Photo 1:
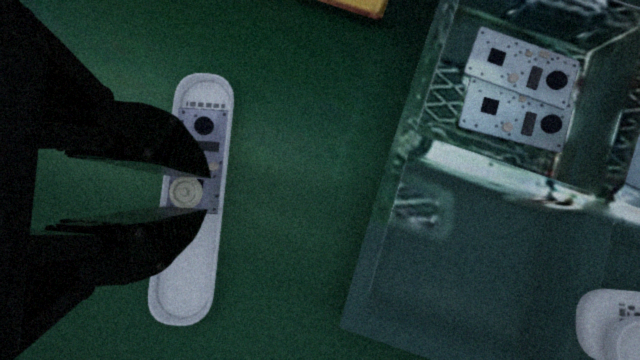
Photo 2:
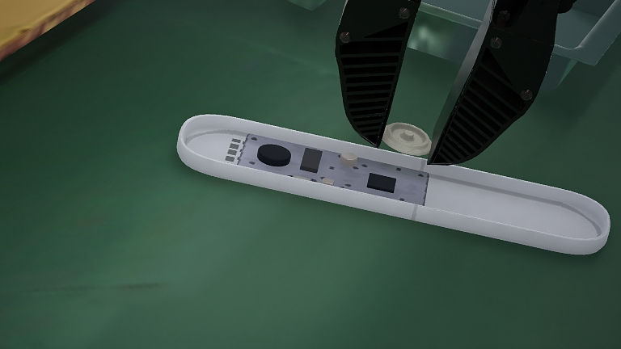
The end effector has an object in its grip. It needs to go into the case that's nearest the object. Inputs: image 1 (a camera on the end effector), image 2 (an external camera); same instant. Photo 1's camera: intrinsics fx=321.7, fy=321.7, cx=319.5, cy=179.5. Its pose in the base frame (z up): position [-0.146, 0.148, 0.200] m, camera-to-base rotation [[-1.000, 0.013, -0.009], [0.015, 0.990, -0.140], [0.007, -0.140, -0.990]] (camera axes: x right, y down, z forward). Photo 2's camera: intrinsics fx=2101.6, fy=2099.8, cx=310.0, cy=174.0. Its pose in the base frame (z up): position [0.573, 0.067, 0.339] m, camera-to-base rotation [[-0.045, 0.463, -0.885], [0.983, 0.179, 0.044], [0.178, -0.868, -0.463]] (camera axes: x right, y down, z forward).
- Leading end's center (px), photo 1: (186, 192)
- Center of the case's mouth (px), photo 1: (192, 192)
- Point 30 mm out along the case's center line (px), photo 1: (169, 186)
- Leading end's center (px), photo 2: (406, 141)
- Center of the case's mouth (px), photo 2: (394, 176)
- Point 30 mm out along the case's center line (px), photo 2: (412, 99)
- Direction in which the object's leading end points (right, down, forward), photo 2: [-0.27, 0.83, 0.48]
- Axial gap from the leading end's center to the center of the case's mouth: 13.2 mm
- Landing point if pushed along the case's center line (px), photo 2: (398, 174)
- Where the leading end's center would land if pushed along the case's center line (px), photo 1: (195, 194)
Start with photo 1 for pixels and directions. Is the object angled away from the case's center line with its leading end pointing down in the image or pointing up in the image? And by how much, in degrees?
Up, 6°
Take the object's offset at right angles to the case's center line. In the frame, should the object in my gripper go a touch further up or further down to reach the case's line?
up
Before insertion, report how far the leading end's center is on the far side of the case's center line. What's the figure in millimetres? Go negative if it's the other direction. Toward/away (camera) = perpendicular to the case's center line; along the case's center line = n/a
-2.3
